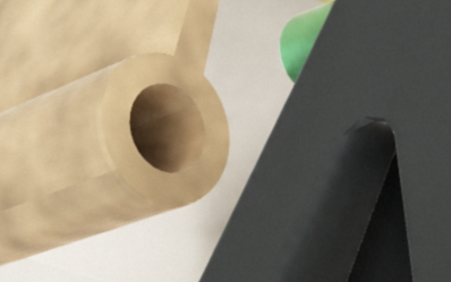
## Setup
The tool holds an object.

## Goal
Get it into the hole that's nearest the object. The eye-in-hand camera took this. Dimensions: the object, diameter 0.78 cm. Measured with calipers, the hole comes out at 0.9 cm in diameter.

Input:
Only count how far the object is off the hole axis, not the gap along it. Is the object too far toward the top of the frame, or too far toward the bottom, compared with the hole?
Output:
Too far toward the top

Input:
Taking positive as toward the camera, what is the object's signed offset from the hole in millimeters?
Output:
-2 mm

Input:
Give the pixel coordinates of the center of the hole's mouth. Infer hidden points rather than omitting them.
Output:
(168,127)

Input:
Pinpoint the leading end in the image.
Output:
(301,57)

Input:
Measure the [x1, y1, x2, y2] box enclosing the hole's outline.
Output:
[130, 83, 204, 172]

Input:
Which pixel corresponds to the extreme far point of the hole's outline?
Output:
(201,114)

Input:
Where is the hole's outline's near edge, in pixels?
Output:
(133,141)

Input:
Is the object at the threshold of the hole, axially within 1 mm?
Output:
no

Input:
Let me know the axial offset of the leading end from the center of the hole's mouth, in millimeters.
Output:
18 mm

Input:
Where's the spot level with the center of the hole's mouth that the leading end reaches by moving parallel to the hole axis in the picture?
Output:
(179,105)
